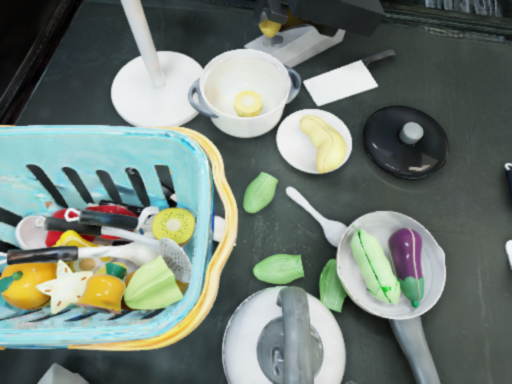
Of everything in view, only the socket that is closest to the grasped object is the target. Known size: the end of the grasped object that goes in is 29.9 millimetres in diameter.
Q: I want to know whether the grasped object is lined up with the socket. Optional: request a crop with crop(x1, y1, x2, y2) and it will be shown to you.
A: crop(220, 0, 320, 100)
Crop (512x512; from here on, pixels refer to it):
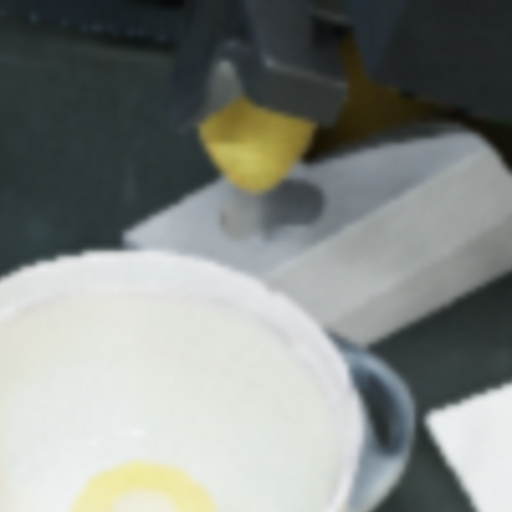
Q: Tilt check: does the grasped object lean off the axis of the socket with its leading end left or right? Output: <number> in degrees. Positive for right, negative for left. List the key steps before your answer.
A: Leading end at (254,190)
20 mm back along its center line: (256,118)
If it were straight, that would be at (242,122)
The difference has a component of 14.8 px right
At about 3.67 px/mm, that's 14.8 / 3.67 = 4.0 mm
Its back end leans asin(4.0 / 20) = 12° that way, so its leading end points left
=> -12
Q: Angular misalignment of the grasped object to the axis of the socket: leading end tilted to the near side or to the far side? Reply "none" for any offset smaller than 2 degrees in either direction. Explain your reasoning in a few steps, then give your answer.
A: If it were straight, the grasped object would be seen about 60° from end-on
It's seen about 65° from end-on
Its back end leans 65 - 60 = 5° to the far side, so its leading end points to the near side
=> near side
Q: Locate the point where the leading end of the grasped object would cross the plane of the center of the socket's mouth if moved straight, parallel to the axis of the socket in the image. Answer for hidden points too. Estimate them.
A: (258,210)
